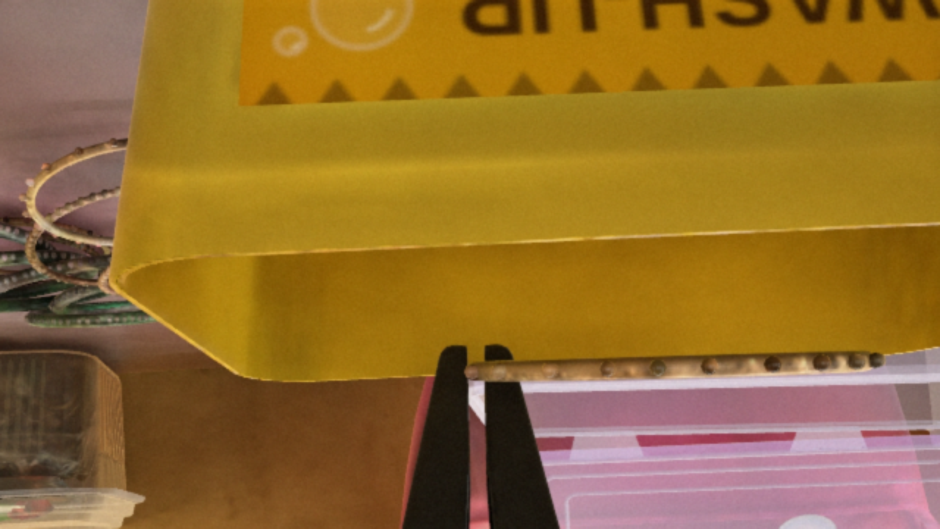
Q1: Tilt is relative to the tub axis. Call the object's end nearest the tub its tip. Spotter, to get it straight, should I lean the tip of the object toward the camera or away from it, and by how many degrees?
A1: Away from the camera, 10°
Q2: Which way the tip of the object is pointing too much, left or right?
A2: It points too much to the right.
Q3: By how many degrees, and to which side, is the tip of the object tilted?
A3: 3° to the right
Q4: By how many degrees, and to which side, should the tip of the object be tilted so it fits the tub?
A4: 3° to the left
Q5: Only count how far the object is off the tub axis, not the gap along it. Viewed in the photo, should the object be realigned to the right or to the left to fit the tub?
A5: Left
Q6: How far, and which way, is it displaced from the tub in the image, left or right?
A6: 3.5 mm right
